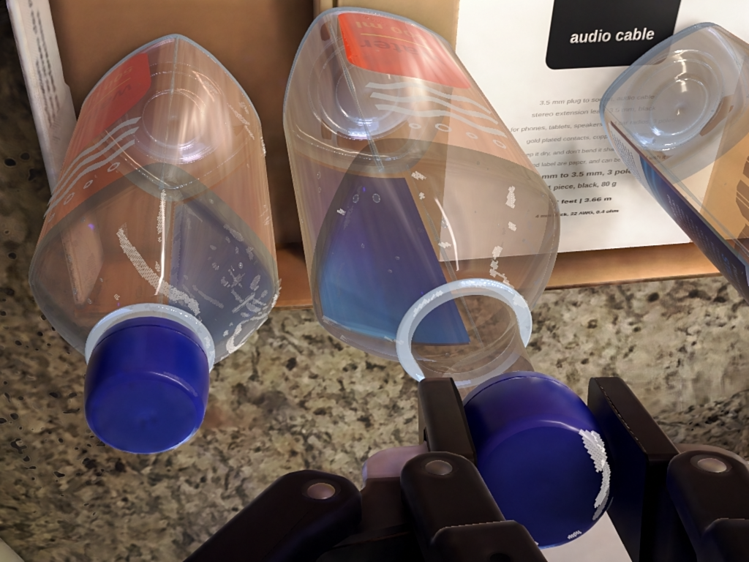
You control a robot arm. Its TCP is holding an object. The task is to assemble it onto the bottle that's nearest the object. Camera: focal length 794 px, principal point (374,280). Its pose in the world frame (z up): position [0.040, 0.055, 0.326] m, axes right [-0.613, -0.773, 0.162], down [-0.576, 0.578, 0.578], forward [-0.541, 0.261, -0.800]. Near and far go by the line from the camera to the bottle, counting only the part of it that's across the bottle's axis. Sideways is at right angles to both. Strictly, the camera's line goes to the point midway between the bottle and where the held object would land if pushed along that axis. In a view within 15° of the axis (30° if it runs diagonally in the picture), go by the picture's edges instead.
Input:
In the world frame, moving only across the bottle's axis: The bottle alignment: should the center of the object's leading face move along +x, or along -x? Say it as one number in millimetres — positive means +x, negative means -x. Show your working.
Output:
Move right ≈ -2.9 mm, along [-0.30, -0.95, 0.00]
Move to the far side ≈ -3.3 mm, along [-0.95, 0.30, 0.00]
x: -2.9 × -0.3 + -3.3 × -0.95 = 4.0 mm
So: 4.0

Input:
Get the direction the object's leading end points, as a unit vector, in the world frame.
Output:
[-0.35, 0.13, -0.93]

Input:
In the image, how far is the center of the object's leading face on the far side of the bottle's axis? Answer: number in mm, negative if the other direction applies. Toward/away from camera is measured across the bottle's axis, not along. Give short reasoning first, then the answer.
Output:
Leading end at (518,434), bottle at (485,390)
Gap along the axis ≈ 11.9 mm
Pushed straight on, it lands at (501,395)
Its miss has a component of 10.4 px to the far side
Scale that way ≈ 3.12 px/mm
Offset = 10.4 / 3.12 = 3.3 mm
So: 3.3

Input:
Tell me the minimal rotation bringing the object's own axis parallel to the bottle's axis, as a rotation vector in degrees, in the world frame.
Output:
[-7, -20, 0]

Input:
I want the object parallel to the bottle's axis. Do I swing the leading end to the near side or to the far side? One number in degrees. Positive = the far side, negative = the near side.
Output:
-22

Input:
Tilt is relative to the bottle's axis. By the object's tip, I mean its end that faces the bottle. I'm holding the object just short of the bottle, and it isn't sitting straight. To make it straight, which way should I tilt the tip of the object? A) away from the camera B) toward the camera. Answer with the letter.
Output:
B

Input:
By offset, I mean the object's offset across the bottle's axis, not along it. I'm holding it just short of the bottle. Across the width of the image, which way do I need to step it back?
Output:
To the left.

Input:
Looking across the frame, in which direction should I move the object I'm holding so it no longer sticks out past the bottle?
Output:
To the left.

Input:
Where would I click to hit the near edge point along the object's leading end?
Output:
(493,374)

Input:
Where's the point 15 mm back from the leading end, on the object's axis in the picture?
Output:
(534,469)

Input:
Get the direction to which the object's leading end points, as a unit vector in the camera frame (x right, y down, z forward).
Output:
[-0.03, -0.26, 0.96]

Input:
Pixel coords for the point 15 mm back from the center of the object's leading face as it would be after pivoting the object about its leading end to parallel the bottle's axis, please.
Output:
(541,490)

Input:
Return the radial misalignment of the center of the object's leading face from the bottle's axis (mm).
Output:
4.4
